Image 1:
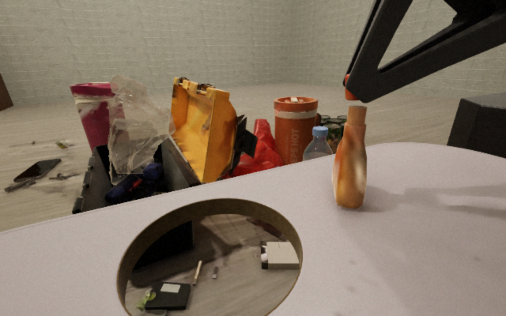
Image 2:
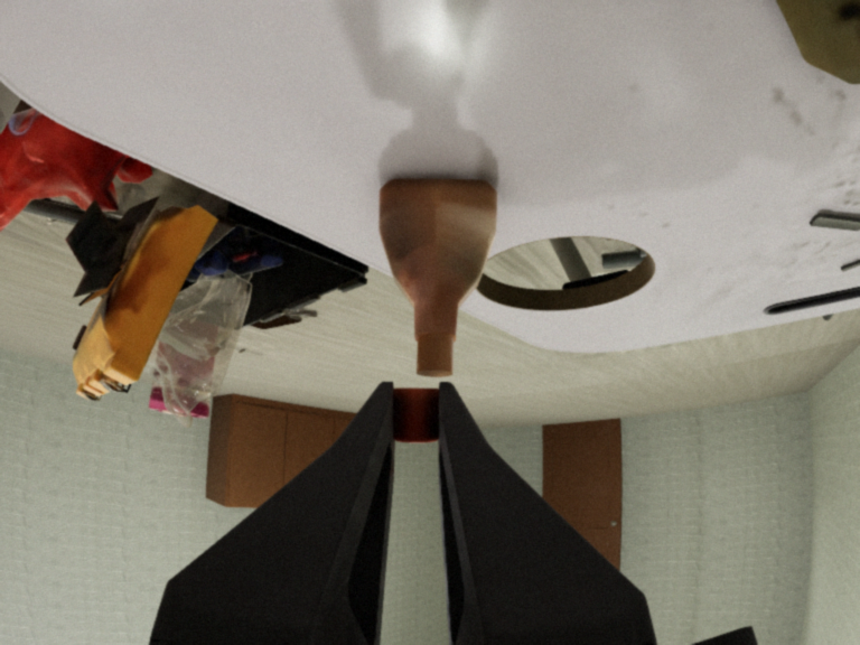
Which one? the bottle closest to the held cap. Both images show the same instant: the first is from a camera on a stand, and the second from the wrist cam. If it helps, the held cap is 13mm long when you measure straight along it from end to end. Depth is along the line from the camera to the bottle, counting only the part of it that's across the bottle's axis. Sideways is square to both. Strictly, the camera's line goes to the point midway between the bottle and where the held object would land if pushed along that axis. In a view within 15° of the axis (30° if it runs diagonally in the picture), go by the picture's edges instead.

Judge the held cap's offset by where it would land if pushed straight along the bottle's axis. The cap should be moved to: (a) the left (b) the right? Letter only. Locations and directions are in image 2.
b
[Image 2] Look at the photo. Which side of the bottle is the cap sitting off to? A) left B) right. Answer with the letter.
A
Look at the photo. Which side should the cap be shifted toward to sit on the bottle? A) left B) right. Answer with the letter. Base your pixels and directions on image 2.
B
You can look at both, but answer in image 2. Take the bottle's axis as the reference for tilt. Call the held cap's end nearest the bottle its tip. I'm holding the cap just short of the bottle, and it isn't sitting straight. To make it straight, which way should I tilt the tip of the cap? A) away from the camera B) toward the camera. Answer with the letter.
A
